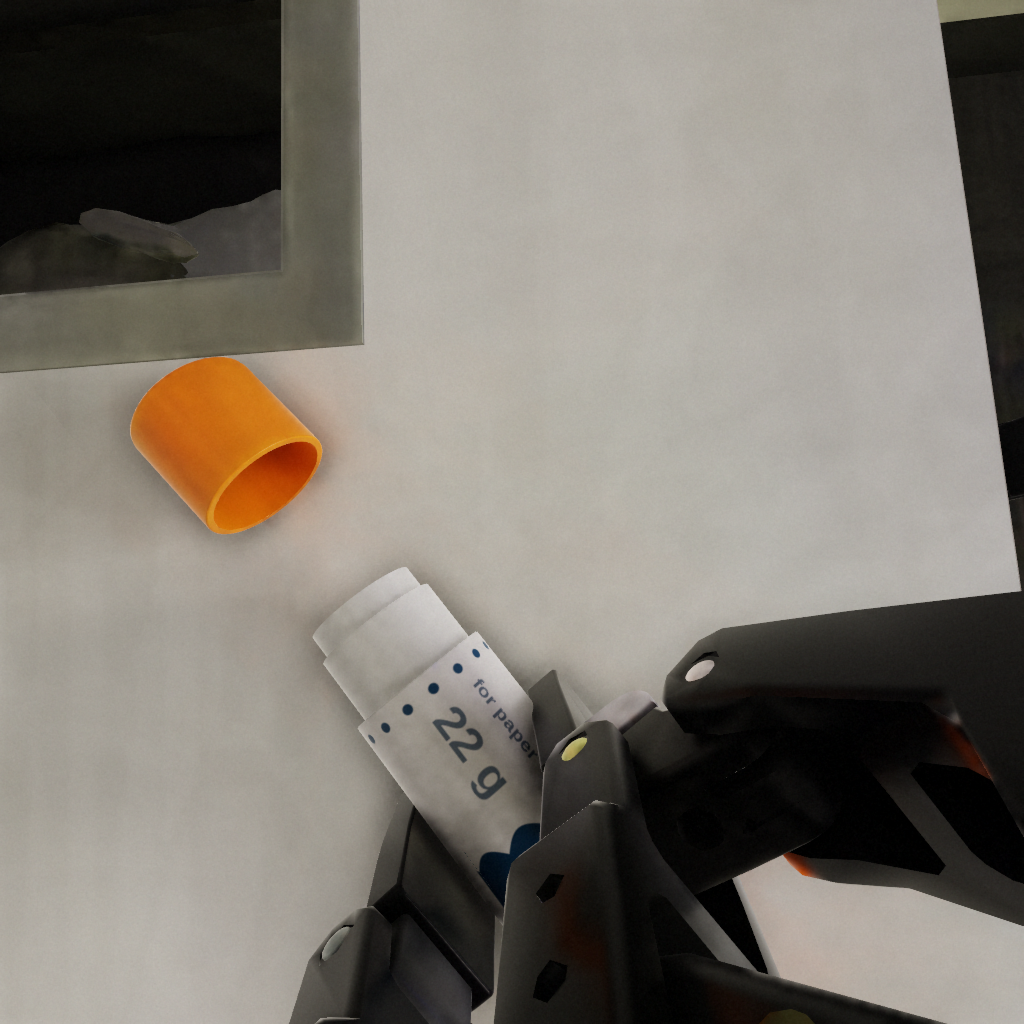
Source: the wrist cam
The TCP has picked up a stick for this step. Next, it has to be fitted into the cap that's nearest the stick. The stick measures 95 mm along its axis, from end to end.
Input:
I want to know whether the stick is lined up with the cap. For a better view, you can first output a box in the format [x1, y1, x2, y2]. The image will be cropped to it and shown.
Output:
[70, 360, 670, 960]
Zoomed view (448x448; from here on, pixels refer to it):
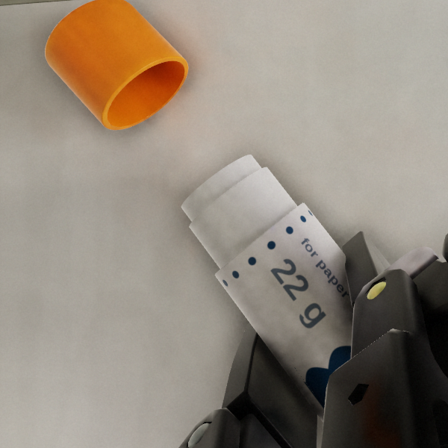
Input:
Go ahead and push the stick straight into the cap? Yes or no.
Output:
No. Tilt the stick's back end 5.6° right and 2.4° towards the camera, pivoting on its leading end. Move the stick 2 mm right and 4 mm away from the camera. Then push it straight in.
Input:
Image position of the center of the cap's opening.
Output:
[148, 94]
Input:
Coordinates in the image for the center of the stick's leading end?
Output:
[217, 181]
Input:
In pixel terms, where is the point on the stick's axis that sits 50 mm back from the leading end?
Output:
[342, 345]
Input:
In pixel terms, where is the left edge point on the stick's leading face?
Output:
[182, 208]
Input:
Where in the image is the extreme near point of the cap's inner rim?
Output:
[133, 78]
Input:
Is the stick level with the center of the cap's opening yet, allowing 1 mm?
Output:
no
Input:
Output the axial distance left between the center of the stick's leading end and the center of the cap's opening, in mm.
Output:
32 mm
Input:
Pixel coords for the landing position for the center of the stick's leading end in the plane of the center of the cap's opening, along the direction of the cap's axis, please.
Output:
[137, 95]
